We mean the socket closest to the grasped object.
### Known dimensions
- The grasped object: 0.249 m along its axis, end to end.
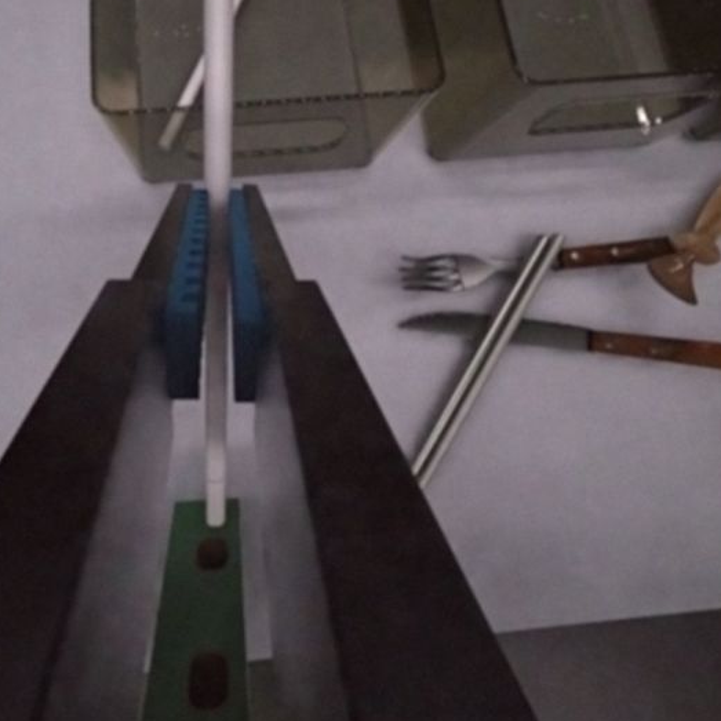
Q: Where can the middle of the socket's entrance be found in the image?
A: x=212, y=553
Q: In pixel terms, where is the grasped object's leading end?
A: x=215, y=517
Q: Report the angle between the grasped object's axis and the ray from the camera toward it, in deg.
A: 30
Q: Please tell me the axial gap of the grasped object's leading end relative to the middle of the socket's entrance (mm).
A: 15.8
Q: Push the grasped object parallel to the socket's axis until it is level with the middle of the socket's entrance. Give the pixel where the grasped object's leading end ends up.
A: x=218, y=549
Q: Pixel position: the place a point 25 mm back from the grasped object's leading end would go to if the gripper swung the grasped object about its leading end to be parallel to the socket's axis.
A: x=211, y=463
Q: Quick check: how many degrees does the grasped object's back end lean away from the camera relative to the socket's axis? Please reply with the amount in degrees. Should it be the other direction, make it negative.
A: -11
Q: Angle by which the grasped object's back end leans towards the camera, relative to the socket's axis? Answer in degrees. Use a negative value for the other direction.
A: 11
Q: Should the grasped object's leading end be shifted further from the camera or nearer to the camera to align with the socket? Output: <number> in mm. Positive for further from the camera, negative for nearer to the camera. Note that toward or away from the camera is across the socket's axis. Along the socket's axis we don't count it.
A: -1.4
